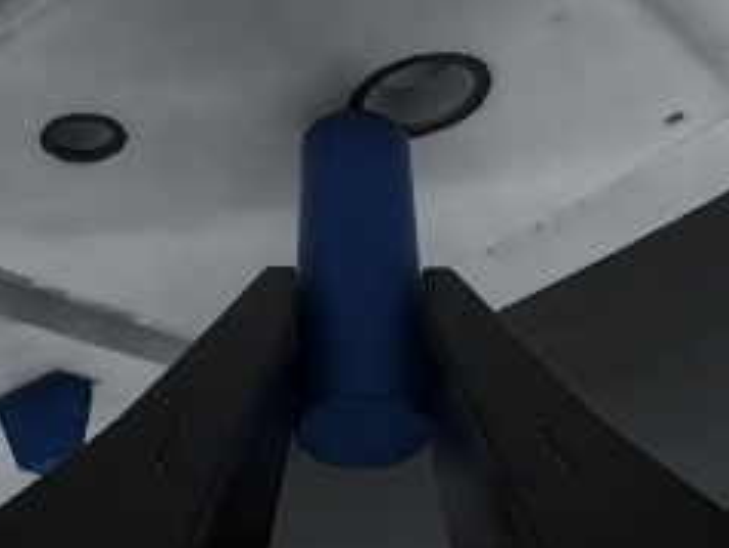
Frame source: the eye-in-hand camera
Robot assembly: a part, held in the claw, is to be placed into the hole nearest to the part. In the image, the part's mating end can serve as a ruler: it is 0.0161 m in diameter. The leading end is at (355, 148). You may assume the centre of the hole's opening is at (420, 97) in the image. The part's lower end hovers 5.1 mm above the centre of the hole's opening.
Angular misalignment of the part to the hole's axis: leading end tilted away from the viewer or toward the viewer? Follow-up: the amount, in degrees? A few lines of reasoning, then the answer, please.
If it were straight, the part would be seen about 59° from end-on
It's seen about 43° from end-on
Its back end leans 59 - 43 = 16° toward the viewer, so its leading end points away from the viewer
Answer: Away, 16°
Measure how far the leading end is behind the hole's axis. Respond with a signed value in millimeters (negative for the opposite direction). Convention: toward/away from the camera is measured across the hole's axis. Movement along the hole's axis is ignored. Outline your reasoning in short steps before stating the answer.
Leading end at (355, 148), hole at (420, 97)
Gap along the axis ≈ 5.1 mm
Pushed straight in, it lands at (348, 119)
Its miss has a component of 3.4 px away from the viewer
Scale that way ≈ 3.61 px/mm
Offset = 3.4 / 3.61 = 0.9 mm
Answer: 0.9
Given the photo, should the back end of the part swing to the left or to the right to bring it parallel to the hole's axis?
Right
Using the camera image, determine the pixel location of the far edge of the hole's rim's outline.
(426, 126)
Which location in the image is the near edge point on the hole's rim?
(413, 65)
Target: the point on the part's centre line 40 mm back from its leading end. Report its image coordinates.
(360, 369)
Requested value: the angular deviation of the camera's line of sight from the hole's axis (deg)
58°
